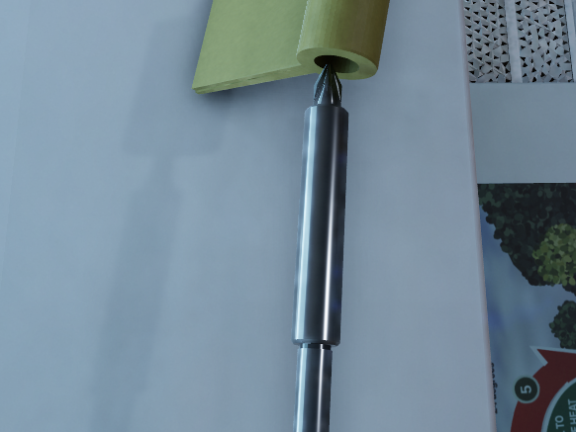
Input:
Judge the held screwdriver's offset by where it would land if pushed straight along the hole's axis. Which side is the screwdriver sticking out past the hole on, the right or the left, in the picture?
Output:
left
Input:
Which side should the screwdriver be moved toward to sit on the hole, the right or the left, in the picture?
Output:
right
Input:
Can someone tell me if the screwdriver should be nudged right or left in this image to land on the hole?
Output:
It should be nudged right.
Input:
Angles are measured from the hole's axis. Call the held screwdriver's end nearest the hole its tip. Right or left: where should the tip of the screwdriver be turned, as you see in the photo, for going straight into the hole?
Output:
right
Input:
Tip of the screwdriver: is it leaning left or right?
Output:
Left.
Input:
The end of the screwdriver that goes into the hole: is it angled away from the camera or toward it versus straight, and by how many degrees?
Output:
Away from the camera, 5°
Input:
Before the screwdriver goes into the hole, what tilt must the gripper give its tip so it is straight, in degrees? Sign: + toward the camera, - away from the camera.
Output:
+5°
